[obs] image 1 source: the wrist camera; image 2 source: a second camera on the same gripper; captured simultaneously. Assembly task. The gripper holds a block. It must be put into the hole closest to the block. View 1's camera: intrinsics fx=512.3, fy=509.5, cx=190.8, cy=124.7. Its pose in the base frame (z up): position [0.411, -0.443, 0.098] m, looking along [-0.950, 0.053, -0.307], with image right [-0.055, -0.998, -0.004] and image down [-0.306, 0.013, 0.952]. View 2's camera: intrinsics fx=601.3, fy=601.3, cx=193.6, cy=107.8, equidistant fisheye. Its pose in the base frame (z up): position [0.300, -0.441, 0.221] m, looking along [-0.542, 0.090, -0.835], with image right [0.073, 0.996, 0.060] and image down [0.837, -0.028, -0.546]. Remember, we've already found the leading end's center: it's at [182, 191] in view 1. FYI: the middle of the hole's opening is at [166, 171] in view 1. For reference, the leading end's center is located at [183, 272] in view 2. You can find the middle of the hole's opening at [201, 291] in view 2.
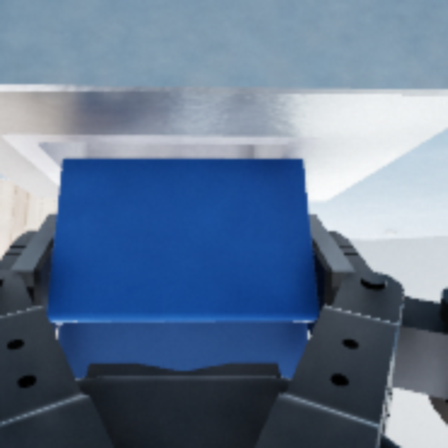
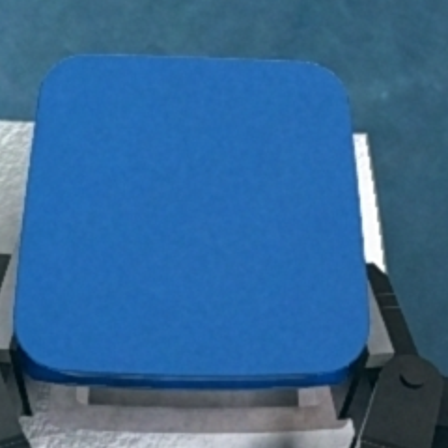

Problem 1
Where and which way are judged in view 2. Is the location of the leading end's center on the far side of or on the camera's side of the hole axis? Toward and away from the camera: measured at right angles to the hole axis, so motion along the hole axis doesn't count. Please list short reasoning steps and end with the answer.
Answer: View 2: leading end at [183, 272], hole at [201, 291]
View 1: leading end at [182, 191], hole at [166, 171]
Let g be the gap along the axis, d the offset away from view 2's camera, and s the offset to the right in view 2
s ≈ -5.6 mm
In view 2 it looks 3.8 mm out along the axis: 0.28 g + 0.96 d + 0.06 s = 3.8
In view 1 it looks 6.1 mm out along the axis: 0.98 g + 0.22 d - 0.03 s = 6.1
Solving: g = 5.4 mm, d = 2.7 mm
Answer: far side
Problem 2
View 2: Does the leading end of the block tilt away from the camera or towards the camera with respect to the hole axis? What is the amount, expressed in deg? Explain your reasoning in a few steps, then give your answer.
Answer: If it were straight, the block would be seen about 18° from end-on
It's seen about 12° from end-on
Its back end leans 18 - 12 = 6° towards the camera, so its leading end points away from the camera
Answer: away, 6°
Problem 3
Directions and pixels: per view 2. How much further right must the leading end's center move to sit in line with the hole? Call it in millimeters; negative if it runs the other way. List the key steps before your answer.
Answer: Leading end at [183, 272], hole at [201, 291]
Gap along the axis ≈ 5.5 mm
Pushed straight in, it lands at [182, 278]
Its miss has a component of 20.8 px left
Scale that way ≈ 3.69 px/mm
Offset = 20.8 / 3.69 = 5.6 mm
Answer: 5.6
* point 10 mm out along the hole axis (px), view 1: [166, 203]
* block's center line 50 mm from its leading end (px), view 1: [182, 366]
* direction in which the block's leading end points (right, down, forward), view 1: [-0.01, -0.92, 0.40]
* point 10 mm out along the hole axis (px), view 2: [204, 280]
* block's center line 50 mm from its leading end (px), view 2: [193, 215]
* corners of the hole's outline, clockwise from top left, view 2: [92, 182], [307, 188], [323, 404], [75, 403]
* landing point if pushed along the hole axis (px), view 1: [183, 174]
